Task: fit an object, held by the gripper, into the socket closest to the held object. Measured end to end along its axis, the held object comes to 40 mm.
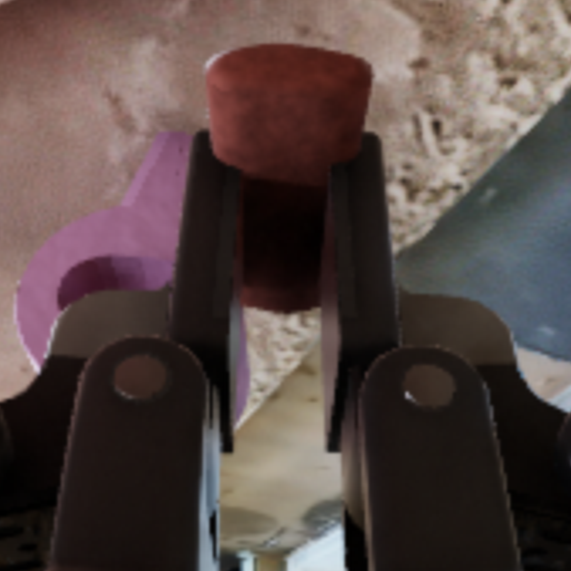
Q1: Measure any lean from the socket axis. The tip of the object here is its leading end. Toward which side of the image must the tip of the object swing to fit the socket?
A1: Right
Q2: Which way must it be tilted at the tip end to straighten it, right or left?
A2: right
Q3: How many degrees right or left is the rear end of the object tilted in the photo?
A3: 2° right.
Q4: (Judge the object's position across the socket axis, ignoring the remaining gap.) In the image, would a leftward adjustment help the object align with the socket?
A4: Yes
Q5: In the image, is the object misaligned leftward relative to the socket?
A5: No
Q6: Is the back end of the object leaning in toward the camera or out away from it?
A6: away
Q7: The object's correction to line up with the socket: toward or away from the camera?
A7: Away
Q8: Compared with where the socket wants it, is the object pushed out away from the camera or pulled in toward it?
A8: Pulled in
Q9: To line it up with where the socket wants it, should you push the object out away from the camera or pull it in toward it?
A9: Push out
